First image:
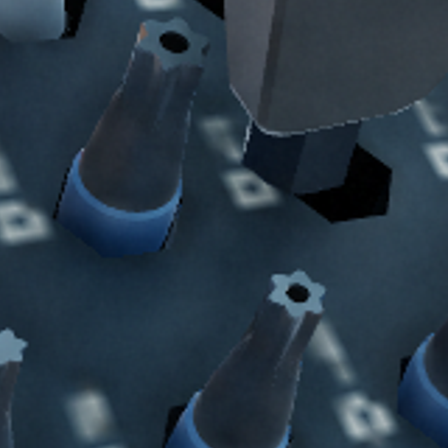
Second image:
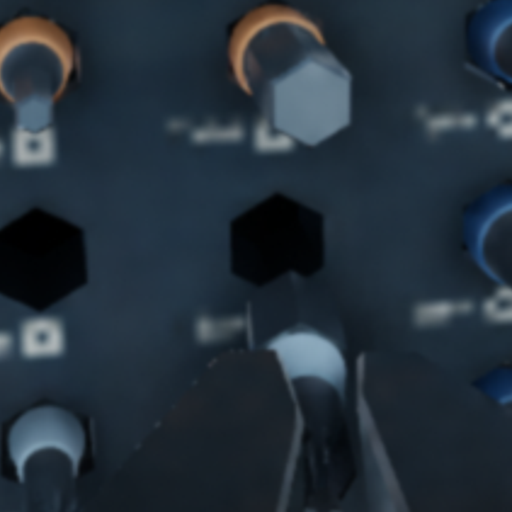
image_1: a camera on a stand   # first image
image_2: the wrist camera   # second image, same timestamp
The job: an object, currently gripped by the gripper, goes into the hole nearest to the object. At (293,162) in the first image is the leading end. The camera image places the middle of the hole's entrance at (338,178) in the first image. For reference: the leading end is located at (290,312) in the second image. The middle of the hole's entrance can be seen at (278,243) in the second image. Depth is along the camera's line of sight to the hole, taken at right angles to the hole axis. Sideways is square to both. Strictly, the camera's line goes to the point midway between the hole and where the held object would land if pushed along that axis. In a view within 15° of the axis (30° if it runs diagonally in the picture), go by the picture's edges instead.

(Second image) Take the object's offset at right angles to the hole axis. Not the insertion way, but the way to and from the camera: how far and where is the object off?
4.2 mm too far from the camera

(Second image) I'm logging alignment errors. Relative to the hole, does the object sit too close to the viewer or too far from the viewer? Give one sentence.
It sits too far from the viewer.

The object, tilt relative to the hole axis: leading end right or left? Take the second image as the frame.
Right

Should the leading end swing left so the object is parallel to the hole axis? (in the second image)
Yes

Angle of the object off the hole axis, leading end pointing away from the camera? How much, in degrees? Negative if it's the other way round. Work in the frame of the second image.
0
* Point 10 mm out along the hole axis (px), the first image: (386,73)
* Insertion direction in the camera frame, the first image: [-0.39, 0.68, 0.62]
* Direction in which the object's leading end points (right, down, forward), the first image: [-0.31, 0.74, 0.59]
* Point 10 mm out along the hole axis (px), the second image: (301,294)
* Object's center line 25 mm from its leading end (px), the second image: (322,496)
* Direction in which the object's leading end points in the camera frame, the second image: [-0.04, -0.24, 0.97]
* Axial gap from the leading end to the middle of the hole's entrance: 2.8 mm
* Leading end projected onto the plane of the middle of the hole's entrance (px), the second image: (283,298)
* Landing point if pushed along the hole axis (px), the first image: (280,191)
